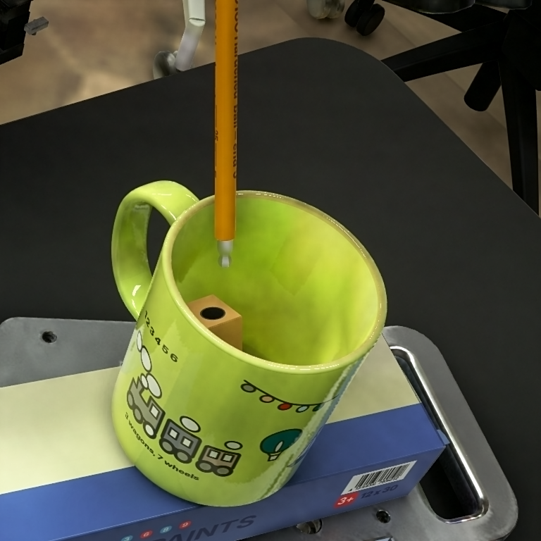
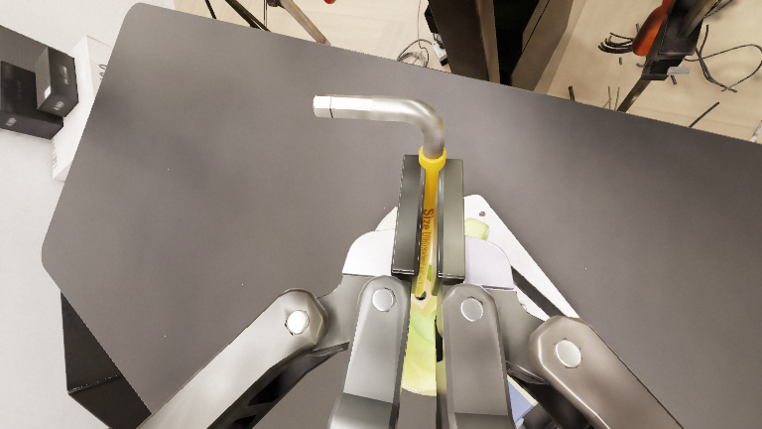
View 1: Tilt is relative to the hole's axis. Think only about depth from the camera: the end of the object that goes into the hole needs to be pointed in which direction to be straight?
Away from the camera
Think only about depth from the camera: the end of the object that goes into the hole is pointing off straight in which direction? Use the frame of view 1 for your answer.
Toward the camera
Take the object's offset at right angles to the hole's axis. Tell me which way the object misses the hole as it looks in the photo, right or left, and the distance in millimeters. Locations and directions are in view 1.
Right, 4.8 millimeters
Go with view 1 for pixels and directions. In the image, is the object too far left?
No
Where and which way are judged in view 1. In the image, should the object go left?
Yes
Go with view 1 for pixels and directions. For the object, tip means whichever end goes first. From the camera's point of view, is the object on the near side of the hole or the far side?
The near side.
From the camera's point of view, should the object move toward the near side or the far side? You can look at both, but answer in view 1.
Toward the far side.
